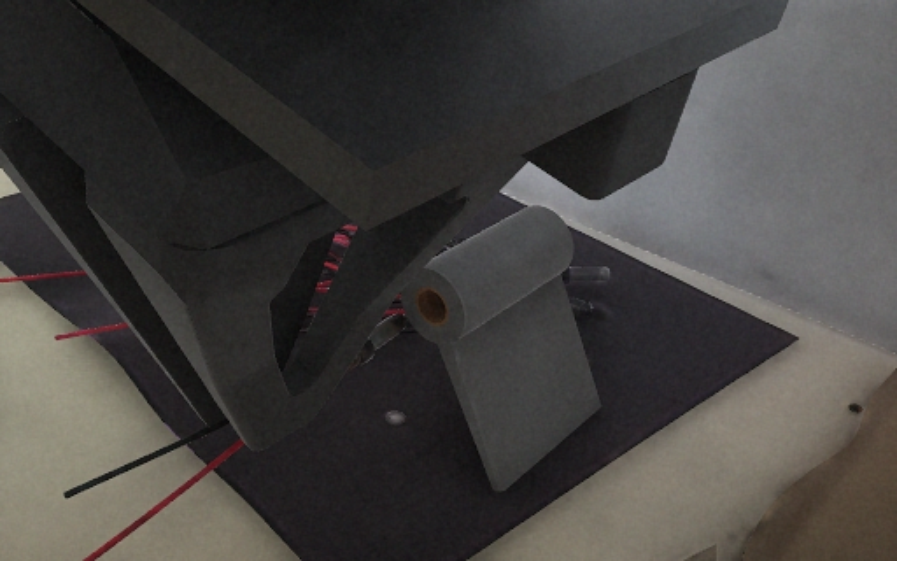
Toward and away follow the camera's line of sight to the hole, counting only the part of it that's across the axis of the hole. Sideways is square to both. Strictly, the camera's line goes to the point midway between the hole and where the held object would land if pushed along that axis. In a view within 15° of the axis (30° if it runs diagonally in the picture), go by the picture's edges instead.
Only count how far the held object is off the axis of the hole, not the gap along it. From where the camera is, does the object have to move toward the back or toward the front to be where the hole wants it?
front

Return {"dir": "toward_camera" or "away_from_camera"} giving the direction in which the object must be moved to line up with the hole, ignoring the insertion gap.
{"dir": "toward_camera"}

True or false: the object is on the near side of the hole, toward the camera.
False

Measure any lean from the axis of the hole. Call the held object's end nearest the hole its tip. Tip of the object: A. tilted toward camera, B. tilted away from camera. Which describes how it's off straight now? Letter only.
A

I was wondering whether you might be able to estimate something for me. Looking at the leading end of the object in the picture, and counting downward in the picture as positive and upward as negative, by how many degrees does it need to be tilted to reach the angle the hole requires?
+4°

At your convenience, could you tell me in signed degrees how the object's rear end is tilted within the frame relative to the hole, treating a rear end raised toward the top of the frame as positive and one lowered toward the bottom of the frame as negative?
-4°
